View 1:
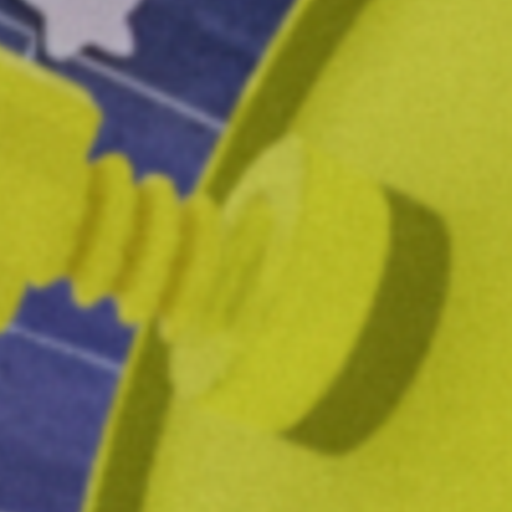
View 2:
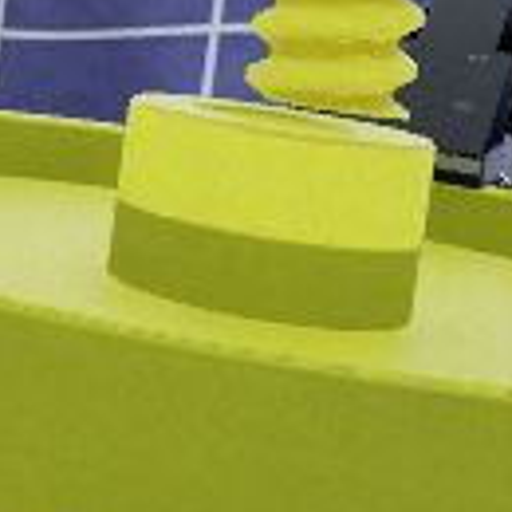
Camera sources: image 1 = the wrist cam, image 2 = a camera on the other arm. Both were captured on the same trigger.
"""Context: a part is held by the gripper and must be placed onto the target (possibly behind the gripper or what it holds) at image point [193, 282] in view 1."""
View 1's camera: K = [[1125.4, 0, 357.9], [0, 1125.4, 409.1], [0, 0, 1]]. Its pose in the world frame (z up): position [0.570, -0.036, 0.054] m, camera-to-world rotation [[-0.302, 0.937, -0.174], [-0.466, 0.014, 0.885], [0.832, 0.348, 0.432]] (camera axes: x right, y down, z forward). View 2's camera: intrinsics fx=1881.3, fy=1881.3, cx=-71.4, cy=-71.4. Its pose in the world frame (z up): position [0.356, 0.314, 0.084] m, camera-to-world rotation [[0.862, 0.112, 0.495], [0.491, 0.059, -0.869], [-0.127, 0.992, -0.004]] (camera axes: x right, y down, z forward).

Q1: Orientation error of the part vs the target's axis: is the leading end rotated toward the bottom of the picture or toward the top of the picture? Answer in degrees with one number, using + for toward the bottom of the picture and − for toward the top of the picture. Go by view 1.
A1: 1

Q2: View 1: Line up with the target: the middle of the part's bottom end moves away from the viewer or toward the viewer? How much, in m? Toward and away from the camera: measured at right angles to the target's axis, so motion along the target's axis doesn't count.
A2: away, 0.0061 m

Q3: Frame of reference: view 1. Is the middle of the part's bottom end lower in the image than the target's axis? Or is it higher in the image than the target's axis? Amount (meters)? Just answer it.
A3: higher, 0.0043 m

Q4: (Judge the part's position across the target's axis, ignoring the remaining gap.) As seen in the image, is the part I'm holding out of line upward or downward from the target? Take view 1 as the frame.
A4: upward
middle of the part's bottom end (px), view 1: [232, 267]
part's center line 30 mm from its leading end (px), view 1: [402, 343]
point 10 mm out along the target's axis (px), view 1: [251, 308]
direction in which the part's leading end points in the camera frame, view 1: [-0.84, -0.34, -0.42]
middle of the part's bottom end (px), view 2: [281, 118]
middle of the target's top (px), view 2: [333, 106]
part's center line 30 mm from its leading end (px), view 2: [250, 335]
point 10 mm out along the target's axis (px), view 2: [323, 180]
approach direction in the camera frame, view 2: [0.13, -0.99, 0.00]
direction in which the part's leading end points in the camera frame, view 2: [0.14, -0.99, 0.00]
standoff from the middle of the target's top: 0.0028 m
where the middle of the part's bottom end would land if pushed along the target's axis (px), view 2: [283, 97]
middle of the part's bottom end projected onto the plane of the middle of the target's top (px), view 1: [215, 260]

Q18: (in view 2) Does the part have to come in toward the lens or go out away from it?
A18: in

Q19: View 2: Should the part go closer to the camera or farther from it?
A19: Closer
